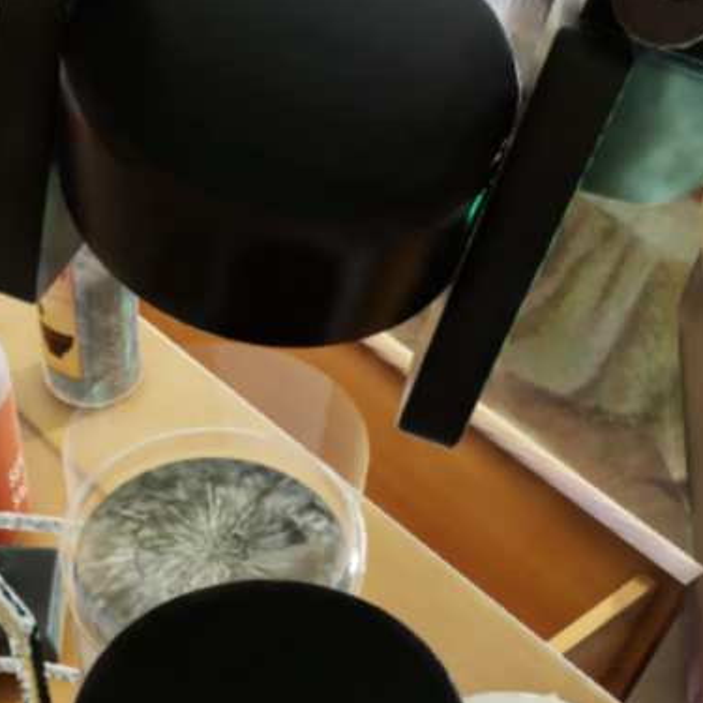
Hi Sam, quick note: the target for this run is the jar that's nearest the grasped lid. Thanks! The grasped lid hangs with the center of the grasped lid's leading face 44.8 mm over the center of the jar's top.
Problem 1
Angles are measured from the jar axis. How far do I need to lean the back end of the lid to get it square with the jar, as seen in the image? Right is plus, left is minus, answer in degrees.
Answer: -8°
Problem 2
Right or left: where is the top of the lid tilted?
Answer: right
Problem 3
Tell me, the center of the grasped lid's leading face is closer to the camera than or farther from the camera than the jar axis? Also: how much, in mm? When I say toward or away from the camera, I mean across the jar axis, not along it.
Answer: 4.8 mm farther
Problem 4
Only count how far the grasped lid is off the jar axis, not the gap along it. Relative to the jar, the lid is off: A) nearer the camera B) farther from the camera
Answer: B
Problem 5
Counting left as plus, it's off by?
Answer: -4.9 mm
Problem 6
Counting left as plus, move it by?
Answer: 4.9 mm
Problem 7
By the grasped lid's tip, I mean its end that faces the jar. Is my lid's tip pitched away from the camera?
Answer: Yes.
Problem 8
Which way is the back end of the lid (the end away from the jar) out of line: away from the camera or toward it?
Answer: Toward it
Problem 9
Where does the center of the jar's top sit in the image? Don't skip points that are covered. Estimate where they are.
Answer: (212, 530)
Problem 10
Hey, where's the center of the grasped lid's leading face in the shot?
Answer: (269, 178)
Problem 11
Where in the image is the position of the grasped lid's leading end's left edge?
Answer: (58, 149)
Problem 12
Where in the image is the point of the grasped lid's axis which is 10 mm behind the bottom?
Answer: (290, 81)
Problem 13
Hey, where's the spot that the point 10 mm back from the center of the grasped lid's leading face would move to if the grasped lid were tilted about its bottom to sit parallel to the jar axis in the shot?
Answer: (277, 71)
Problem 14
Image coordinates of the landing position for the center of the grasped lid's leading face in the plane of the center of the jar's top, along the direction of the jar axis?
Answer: (248, 506)
